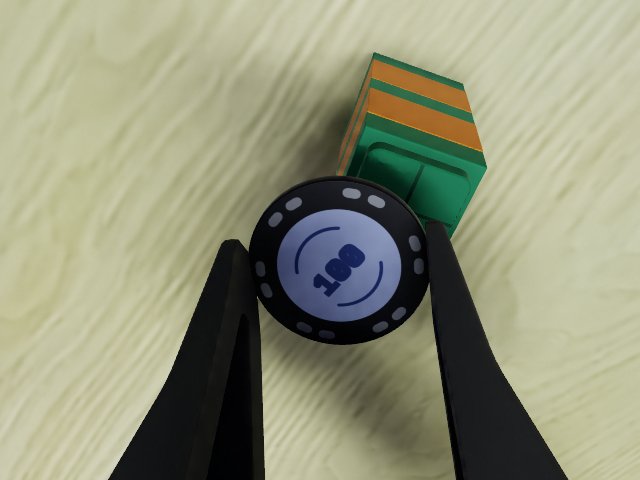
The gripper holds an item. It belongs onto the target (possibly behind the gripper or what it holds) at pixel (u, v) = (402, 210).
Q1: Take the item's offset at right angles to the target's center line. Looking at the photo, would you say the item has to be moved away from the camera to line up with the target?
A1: No
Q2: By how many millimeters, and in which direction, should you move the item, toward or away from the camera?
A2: 2 mm toward the camera
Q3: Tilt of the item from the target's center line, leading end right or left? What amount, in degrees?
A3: Left, 0.4°
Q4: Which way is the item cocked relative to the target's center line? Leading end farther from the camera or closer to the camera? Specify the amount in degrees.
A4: Farther, 7.8°
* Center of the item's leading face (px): [339, 261]
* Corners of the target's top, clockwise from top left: [370, 145], [476, 181], [431, 268], [334, 236]
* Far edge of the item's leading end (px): [335, 337]
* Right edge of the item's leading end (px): [429, 267]
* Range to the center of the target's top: 15.9 cm
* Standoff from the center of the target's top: 22 mm
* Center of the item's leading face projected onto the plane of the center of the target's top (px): [346, 214]
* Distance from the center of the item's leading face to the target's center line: 14 mm
